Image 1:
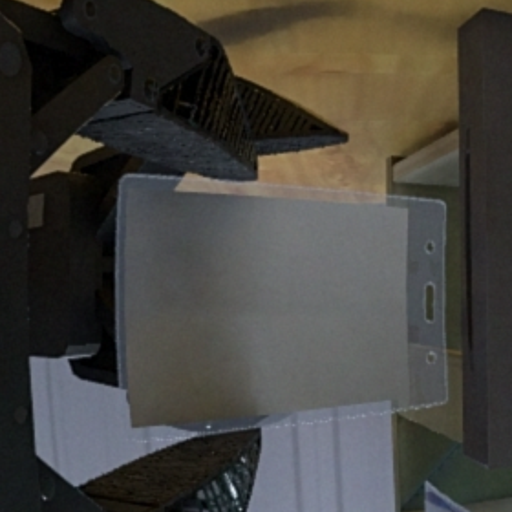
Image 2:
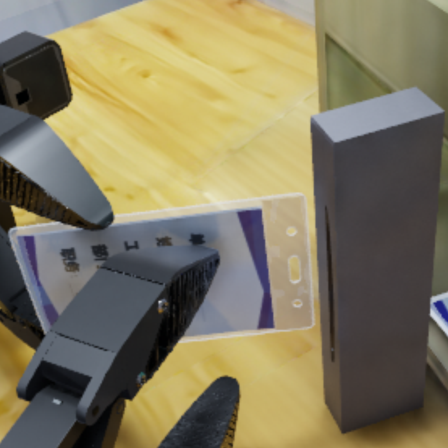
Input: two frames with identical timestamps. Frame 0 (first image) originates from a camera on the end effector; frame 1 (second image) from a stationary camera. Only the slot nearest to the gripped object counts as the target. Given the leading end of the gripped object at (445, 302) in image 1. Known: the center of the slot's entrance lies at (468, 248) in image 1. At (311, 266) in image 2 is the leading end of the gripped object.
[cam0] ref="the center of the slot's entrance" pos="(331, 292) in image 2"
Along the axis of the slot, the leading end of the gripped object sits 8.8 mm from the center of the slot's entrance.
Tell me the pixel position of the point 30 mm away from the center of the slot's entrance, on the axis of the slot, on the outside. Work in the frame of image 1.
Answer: (391, 247)
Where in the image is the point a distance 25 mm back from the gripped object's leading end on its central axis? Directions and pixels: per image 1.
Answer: (389, 303)
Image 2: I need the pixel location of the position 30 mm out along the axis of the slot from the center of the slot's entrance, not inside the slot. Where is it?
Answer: (265, 313)
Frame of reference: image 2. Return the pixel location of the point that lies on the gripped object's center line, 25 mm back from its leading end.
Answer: (250, 273)
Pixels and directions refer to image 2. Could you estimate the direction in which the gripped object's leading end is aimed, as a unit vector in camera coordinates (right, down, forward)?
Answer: [0.99, -0.12, -0.07]
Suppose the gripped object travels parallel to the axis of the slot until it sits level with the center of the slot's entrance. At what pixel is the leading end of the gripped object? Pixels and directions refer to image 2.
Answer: (331, 260)
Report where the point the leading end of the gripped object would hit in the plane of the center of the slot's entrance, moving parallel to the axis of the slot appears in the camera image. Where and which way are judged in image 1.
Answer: (467, 302)
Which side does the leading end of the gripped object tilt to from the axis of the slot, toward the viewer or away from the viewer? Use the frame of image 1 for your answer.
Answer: away
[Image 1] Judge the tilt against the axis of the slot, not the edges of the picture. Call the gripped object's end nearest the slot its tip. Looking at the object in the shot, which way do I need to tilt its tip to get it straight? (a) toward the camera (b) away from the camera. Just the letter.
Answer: a
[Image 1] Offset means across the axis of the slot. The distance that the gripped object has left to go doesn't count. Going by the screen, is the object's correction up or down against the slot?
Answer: The correction is up on the screen.
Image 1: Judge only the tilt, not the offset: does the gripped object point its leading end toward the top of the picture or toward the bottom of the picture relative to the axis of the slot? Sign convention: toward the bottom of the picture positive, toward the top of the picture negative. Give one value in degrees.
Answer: 1
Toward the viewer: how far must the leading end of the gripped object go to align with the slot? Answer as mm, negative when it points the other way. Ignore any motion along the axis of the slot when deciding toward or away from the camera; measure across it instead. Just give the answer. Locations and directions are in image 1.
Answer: 1
